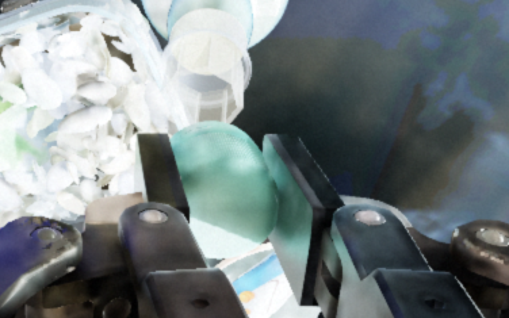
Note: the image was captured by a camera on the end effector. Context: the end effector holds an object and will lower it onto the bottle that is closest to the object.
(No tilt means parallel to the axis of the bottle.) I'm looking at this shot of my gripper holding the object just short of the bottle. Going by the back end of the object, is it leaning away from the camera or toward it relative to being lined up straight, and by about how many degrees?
Toward the camera, 13°
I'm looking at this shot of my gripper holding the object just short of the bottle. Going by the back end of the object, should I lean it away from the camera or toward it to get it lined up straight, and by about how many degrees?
Away from the camera, 13°
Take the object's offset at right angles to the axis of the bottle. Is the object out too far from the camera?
Yes
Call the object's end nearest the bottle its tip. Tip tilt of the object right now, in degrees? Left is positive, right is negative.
+11°
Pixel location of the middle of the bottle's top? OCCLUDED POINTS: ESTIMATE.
(201, 101)
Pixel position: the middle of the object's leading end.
(207, 168)
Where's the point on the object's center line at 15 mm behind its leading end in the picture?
(218, 198)
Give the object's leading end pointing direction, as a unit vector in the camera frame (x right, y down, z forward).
[-0.01, -0.37, 0.93]
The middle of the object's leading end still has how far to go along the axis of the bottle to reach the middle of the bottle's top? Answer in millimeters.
14.8 mm
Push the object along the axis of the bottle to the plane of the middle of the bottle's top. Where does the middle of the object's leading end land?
(210, 132)
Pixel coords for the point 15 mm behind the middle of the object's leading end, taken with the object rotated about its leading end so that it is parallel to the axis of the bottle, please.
(204, 209)
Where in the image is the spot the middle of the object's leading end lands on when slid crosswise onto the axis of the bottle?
(197, 135)
